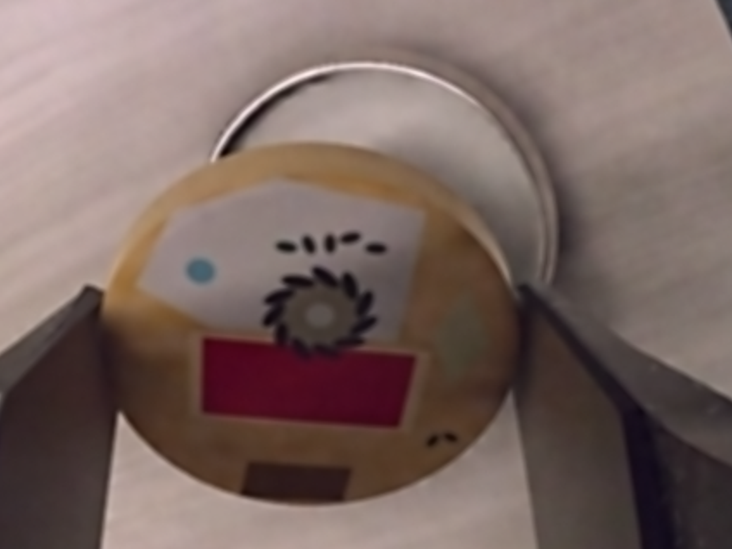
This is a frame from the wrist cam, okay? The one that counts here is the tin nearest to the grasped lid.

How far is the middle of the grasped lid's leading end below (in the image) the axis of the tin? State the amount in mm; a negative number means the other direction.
11.2
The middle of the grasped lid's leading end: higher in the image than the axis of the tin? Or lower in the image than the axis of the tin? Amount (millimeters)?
Lower, 11.2 mm
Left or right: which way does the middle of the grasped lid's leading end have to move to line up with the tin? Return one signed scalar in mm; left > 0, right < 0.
-6.3
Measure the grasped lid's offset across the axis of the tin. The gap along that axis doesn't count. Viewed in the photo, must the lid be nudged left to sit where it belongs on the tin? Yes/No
No
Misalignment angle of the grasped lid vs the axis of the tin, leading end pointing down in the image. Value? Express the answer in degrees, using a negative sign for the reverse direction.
-14
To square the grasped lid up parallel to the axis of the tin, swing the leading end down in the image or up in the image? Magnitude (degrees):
Down, 14°
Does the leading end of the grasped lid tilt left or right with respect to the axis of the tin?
Left
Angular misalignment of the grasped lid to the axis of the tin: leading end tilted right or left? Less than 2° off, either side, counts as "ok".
Left
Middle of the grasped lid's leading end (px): (309, 330)
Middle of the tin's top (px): (365, 242)
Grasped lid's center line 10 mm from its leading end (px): (309, 367)
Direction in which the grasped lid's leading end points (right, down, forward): [0.02, -0.62, 0.78]
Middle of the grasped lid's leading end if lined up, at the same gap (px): (347, 270)
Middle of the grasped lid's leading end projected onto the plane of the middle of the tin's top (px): (331, 297)
